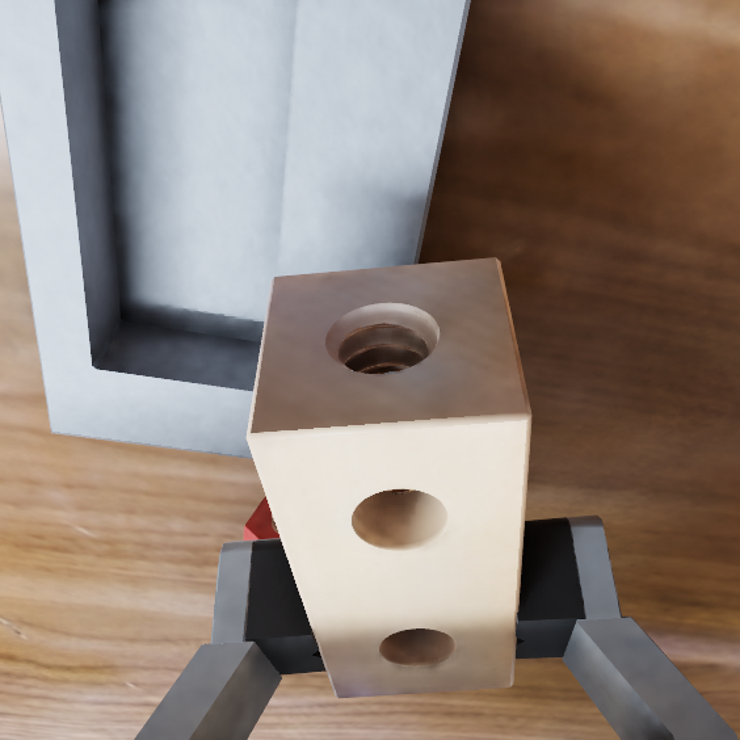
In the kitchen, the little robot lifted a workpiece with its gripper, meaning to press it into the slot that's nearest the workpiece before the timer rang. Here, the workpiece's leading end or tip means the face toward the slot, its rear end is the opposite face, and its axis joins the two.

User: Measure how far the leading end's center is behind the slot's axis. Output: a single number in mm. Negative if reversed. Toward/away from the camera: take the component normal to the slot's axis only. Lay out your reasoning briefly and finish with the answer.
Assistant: Leading end at [403, 434], slot at [179, 204]
Gap along the axis ≈ 16.5 mm
Pushed straight in, it lands at [401, 380]
Its miss has a component of 117.8 px away from the viewer
Scale that way ≈ 5.69 px/mm
Offset = 117.8 / 5.69 = 20.7 mm
Answer: 20.7

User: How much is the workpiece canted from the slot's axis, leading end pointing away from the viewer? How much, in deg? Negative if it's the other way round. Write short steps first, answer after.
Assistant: Leading end at [403, 434]
30 mm back along its center line: [410, 592]
If it were straight, that would be at [408, 569]
The difference has a component of 25.0 px away from the viewer
At about 5.53 px/mm, that's 25.0 / 5.53 = 4.5 mm
Its rear end leans asin(4.5 / 30) = 9° that way, so its leading end points toward the viewer
Answer: -9

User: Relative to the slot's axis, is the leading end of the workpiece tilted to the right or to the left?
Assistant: Left

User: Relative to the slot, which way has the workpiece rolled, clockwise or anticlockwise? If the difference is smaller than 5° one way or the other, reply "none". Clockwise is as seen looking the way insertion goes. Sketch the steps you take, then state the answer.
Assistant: Across its leading end, its midline runs from [312, 441] to [496, 427]
Matched to the slot, that would run from [311, 424] to [492, 445]
So it's rolled about 15° anticlockwise
Answer: Anticlockwise

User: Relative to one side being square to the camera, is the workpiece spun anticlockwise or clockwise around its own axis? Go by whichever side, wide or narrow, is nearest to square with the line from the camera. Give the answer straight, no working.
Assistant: Anticlockwise

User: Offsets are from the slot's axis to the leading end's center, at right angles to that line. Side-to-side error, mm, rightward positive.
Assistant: 40.1 mm

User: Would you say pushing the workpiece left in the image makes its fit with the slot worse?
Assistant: No

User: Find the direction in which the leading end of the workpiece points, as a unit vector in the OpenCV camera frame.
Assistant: [-0.03, -0.76, 0.65]

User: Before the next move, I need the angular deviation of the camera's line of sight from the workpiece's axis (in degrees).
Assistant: 44°

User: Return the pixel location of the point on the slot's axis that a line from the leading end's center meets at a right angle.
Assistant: [152, 246]
